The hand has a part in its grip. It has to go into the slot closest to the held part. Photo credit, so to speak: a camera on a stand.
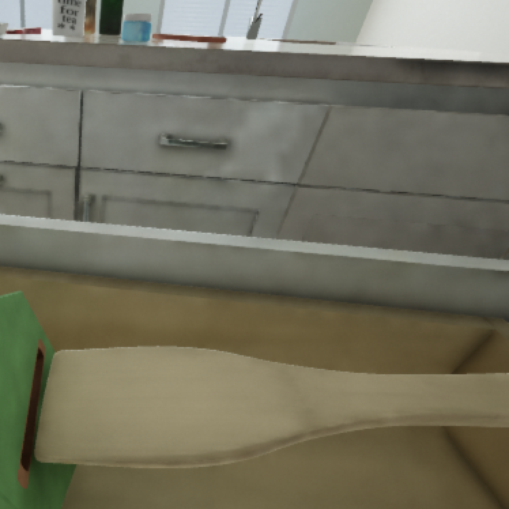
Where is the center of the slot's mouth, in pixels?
(34, 401)
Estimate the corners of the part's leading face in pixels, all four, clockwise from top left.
(51, 353), (52, 357), (33, 457), (31, 453)
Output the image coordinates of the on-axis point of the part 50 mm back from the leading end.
(161, 399)
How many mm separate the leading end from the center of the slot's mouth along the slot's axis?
4.3 mm
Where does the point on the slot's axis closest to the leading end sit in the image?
(43, 399)
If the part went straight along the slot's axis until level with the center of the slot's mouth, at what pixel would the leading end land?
(34, 401)
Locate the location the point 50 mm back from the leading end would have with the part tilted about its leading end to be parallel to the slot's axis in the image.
(158, 373)
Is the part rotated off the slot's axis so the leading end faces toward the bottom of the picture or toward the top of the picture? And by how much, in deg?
up, 12.3°
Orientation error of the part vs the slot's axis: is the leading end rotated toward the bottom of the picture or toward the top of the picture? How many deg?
up, 12.3°
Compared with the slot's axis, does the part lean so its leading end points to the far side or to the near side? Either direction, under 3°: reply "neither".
near side
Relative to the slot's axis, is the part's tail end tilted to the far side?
yes
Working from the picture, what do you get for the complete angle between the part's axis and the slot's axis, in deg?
14.8°
